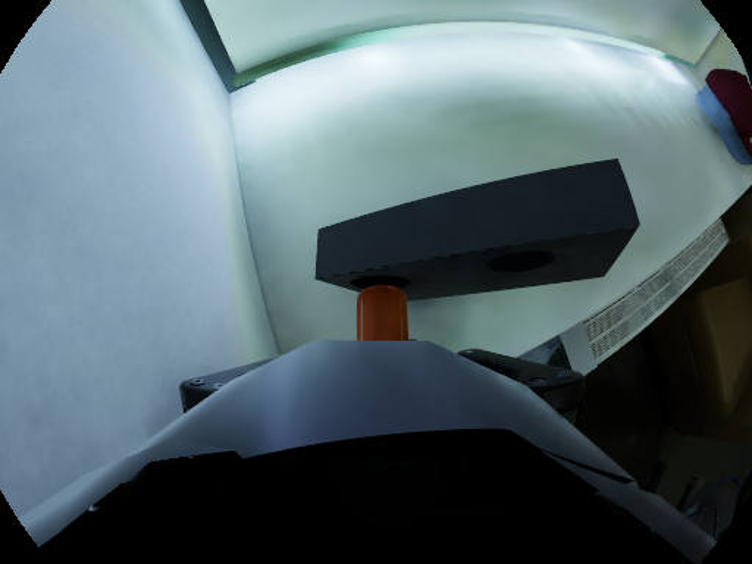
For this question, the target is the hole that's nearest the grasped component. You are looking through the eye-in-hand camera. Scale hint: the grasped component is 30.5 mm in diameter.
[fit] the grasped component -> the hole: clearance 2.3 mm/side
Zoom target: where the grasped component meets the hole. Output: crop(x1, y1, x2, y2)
crop(290, 230, 440, 380)
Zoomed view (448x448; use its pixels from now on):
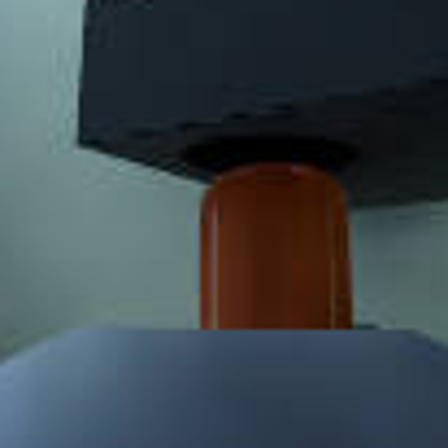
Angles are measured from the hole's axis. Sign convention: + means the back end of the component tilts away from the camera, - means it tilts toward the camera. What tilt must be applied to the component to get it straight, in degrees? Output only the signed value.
+11.2
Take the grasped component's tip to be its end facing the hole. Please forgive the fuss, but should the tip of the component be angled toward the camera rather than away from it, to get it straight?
Yes
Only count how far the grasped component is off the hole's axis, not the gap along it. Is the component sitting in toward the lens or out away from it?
out
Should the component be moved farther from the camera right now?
No
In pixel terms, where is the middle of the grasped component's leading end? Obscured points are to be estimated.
[273, 185]
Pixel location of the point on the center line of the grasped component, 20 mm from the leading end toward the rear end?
[275, 278]
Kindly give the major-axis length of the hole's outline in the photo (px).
179 px
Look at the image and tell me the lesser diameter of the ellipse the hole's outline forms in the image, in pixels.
42 px
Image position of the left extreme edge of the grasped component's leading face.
[206, 186]
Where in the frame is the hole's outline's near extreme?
[271, 134]
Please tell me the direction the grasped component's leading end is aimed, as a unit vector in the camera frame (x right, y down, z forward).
[-0.01, -0.91, 0.42]
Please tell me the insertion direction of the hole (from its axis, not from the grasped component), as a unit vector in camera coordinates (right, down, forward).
[0.00, -0.97, 0.23]
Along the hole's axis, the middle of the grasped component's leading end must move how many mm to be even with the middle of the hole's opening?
3 mm
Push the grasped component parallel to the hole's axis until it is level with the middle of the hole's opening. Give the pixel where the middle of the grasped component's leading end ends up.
[272, 169]
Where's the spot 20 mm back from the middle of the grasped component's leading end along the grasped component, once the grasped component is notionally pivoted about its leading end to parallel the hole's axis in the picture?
[273, 282]
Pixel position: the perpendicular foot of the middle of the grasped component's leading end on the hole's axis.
[271, 173]
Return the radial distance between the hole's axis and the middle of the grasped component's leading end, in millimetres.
11 mm
